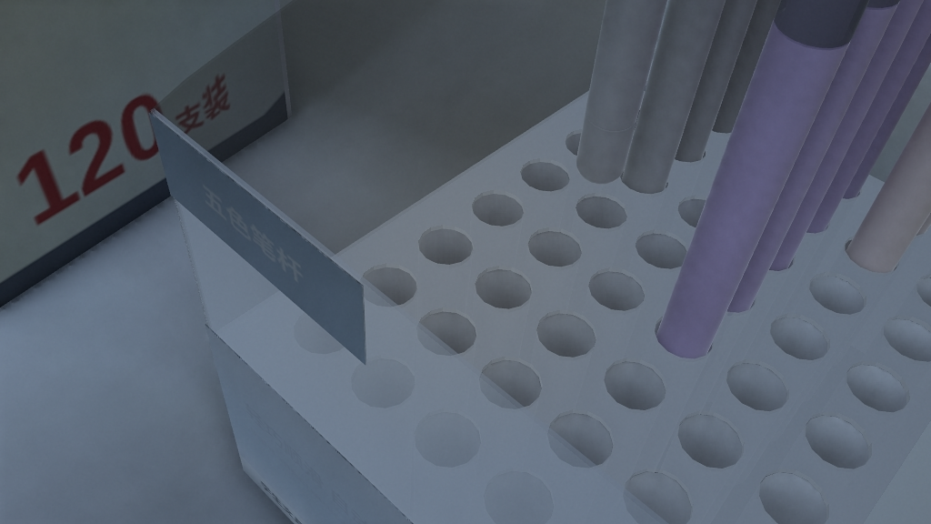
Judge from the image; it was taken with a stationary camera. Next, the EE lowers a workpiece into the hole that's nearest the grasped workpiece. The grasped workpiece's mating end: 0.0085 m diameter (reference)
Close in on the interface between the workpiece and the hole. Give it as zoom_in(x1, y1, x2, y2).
zoom_in(410, 20, 720, 330)
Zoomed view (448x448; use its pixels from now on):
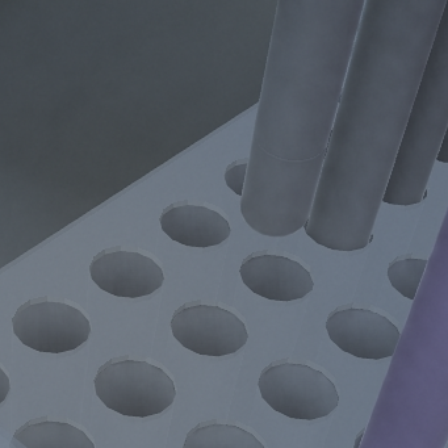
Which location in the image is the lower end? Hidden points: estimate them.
[273, 216]
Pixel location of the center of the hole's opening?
[277, 274]
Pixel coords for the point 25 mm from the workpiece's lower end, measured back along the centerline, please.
[309, 52]
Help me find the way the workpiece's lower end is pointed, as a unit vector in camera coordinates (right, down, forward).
[-0.03, 0.61, 0.79]
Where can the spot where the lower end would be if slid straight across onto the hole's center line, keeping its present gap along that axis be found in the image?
[291, 217]
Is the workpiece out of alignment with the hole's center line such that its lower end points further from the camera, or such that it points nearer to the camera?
further
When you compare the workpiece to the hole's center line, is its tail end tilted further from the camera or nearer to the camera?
nearer
